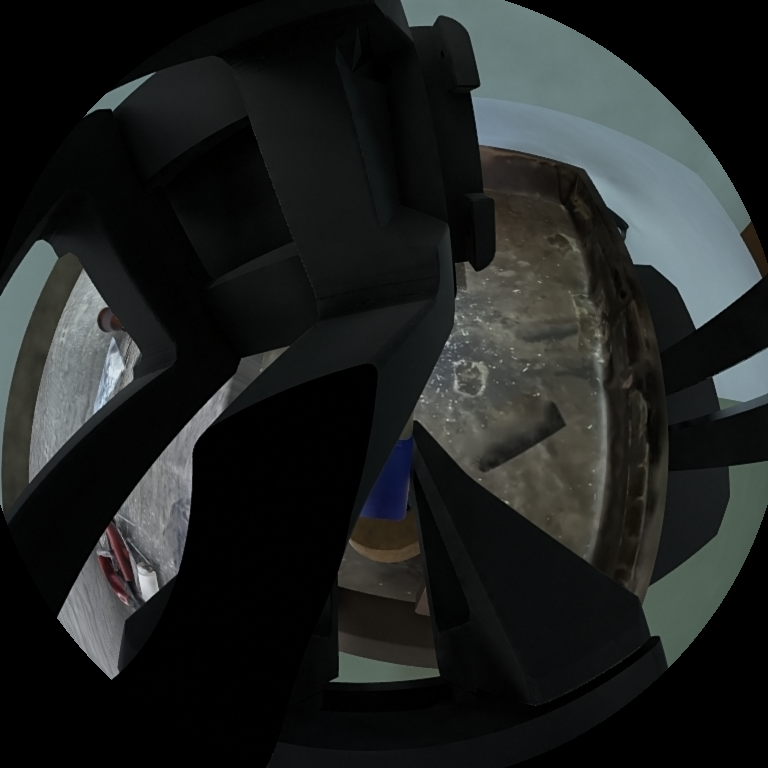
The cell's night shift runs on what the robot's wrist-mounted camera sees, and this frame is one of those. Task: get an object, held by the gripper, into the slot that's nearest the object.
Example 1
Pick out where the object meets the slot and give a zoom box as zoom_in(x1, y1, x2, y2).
zoom_in(330, 450, 470, 590)
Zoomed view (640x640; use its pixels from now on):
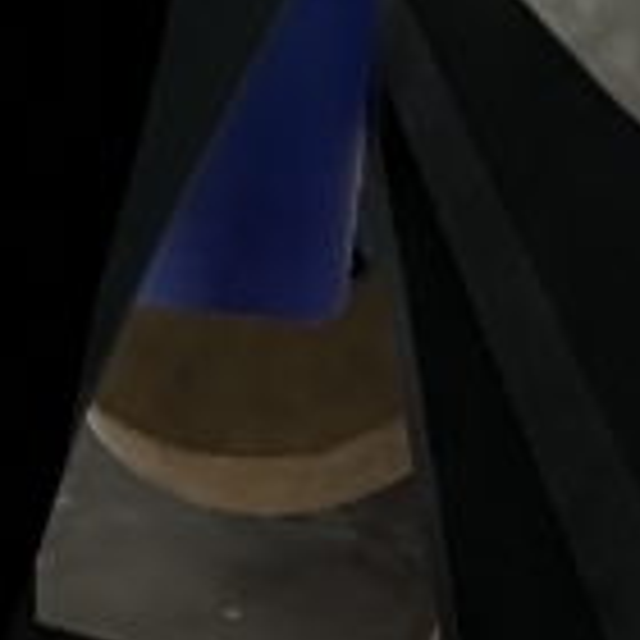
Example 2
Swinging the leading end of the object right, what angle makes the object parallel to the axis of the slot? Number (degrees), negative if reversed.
4.4
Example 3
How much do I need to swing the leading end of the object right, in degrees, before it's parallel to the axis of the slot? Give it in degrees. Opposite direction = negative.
4.4
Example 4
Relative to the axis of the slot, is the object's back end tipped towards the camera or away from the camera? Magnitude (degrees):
towards, 7.8°
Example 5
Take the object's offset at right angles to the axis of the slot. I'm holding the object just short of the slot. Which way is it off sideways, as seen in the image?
Left.
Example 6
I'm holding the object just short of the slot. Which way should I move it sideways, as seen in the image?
Right.
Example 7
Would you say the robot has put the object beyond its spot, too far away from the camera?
No
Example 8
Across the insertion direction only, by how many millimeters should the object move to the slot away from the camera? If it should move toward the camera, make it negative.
+14.3 mm
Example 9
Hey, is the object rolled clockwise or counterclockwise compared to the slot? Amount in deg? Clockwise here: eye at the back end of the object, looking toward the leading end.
clockwise, 7.7°
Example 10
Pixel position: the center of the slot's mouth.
(262, 243)
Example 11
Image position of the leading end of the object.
(224, 271)
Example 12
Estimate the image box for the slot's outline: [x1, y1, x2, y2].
[158, 197, 370, 290]
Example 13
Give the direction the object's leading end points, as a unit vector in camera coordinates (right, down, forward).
[0.01, 0.75, 0.67]
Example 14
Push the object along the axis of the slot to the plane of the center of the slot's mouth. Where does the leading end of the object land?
(247, 355)
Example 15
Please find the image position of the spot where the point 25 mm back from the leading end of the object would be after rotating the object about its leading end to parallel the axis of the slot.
(186, 129)
